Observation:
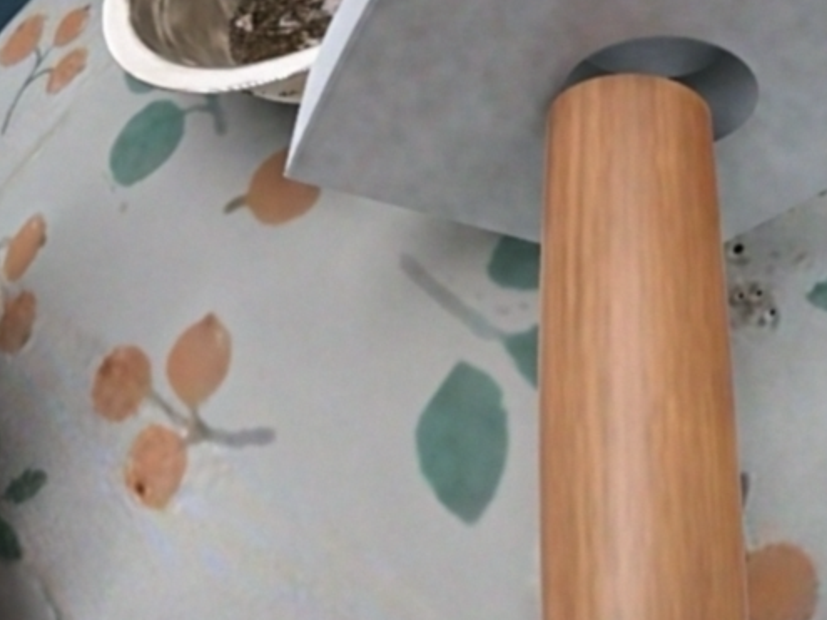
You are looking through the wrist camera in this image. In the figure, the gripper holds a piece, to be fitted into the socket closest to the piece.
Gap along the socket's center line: 1 mm
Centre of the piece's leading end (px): x=629, y=118
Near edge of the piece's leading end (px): x=625, y=71

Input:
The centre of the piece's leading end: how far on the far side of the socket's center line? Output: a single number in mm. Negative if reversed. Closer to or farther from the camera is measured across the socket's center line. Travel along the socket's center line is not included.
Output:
3

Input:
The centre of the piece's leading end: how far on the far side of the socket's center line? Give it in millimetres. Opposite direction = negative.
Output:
3
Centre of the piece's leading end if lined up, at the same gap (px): x=660, y=106
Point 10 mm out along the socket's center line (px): x=663, y=154

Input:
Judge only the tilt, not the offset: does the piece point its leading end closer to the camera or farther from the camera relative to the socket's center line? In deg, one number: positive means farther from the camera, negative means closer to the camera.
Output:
-4
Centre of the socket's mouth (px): x=660, y=100
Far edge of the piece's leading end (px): x=632, y=157
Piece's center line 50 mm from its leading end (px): x=636, y=445
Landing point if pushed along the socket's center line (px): x=629, y=113
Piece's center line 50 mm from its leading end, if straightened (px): x=640, y=441

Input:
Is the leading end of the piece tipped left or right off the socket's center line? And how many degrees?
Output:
Right, 1°
